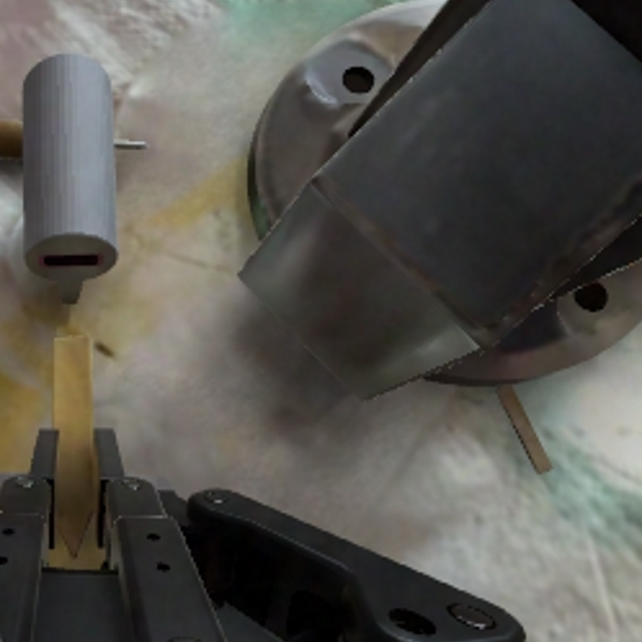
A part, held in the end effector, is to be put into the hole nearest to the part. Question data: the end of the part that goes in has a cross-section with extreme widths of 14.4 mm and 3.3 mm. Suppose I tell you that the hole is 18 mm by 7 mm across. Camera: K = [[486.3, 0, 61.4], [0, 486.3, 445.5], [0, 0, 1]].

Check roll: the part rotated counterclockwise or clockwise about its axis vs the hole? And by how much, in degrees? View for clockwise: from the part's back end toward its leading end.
Can't tell exactly from this view: somewhere between 3 degrees clockwise and 25 degrees counterclockwise. A closer look or another angle would help.
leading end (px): [72, 337]
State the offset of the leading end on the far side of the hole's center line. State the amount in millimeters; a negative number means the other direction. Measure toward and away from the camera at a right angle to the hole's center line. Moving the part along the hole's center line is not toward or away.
9.4
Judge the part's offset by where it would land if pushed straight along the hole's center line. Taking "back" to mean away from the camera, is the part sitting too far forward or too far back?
too far back
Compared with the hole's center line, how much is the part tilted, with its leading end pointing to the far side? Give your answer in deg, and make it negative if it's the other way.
1
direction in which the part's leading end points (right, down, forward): [-0.01, -0.99, 0.15]
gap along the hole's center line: 23.0 mm
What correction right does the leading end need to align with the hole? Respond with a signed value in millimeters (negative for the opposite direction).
0.4
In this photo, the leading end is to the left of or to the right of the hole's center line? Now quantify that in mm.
0.4 mm left
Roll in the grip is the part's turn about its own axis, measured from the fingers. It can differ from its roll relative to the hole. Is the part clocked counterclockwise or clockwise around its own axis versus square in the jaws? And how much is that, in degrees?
Can't tell exactly from this view: somewhere between 9 degrees counterclockwise and 37 degrees counterclockwise. A closer look or another angle would help.
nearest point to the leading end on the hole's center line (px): [72, 327]
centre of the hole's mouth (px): [71, 260]
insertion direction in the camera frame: [-0.02, -0.99, 0.13]
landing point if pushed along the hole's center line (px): [70, 274]
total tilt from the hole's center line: 1 degree
